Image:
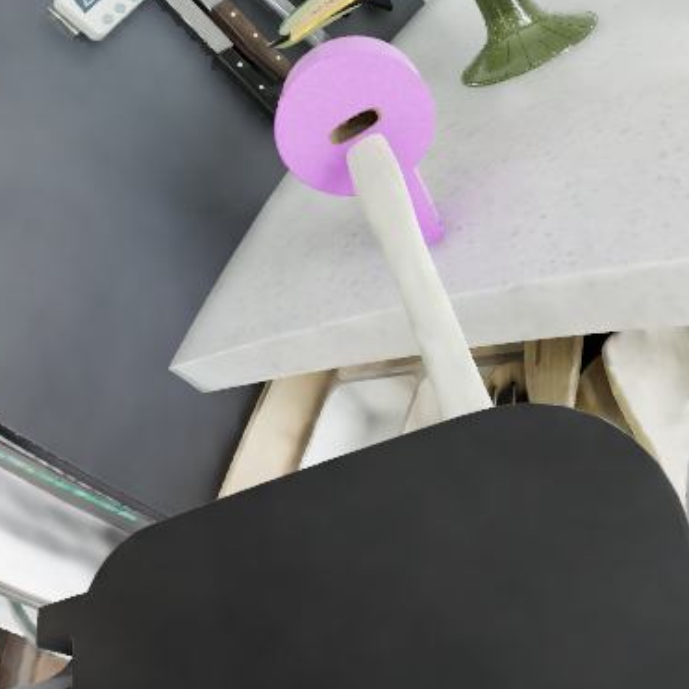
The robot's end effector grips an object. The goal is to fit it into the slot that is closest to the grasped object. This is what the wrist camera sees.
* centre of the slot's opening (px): (355, 126)
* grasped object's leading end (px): (363, 142)
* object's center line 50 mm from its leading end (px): (388, 209)
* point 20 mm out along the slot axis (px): (357, 139)

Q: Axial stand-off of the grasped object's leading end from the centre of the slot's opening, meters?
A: Hard to tell from this far: probably 0.0000 to 0.0280 m. A closer look would help.
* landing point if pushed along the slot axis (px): (361, 132)

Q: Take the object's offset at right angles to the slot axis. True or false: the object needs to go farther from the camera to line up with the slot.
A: False

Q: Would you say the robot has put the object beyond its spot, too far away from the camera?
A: Yes

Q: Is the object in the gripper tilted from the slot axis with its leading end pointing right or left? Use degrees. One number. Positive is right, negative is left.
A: -5

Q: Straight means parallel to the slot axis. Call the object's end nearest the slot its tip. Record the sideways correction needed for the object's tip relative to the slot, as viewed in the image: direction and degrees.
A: Right, 5°

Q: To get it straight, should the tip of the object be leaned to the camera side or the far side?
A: Lean it 14° to the far side.

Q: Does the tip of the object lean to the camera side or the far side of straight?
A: It leans to the camera side, by 14°.
